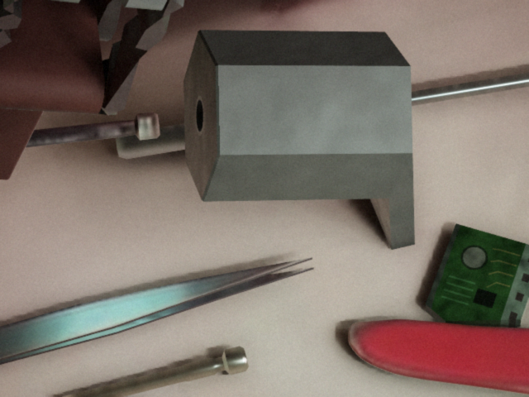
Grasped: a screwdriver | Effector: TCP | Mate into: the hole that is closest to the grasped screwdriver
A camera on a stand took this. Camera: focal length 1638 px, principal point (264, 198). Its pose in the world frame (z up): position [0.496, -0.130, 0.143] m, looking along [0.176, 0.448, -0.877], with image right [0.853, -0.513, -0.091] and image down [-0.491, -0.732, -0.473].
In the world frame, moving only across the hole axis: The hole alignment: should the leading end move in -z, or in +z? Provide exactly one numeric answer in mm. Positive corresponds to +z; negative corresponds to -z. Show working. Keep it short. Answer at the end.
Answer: Move down in the image ≈ -2.1 mm, along [-0.48, -0.71, -0.51]
Move away from the camera ≈ 1.5 mm, along [-0.03, 0.60, -0.80]
z: -2.1 × -0.51 + 1.5 × -0.8 = -0.1 mm
So: -0.1
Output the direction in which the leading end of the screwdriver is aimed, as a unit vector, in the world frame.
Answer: [0.92, -0.38, -0.12]
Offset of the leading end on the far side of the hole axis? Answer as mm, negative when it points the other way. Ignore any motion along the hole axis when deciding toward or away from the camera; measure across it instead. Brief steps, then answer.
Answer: Leading end at (158, 124), hole at (199, 115)
Gap along the axis ≈ 10.5 mm
Pushed straight in, it lands at (201, 124)
Its miss has a component of 1.4 px toward the camera
Scale that way ≈ 0.9 px/mm
Offset = 1.4 / 0.9 = 1.6 mm
So: -1.6
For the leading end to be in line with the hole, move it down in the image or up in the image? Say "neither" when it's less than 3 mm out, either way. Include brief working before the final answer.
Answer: Leading end at (158, 124), hole at (199, 115)
Gap along the axis ≈ 10.5 mm
Pushed straight in, it lands at (201, 124)
Its miss has a component of 8.8 px down in the image
Scale that way ≈ 4.11 px/mm
Offset = 8.8 / 4.11 = 2.1 mm
So: neither
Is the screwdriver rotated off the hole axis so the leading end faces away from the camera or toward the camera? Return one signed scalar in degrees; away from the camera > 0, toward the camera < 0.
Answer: -9
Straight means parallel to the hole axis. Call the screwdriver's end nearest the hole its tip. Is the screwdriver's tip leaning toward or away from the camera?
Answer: It's leaning toward the camera.
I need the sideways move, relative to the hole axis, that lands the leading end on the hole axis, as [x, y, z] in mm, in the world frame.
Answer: [1.0, 2.4, -0.1]
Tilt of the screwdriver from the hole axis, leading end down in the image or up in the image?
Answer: up
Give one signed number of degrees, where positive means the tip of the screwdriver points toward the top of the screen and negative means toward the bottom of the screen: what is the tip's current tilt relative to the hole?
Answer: 6
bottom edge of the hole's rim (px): (199, 131)
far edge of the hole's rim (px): (196, 115)
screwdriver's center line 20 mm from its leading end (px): (75, 133)
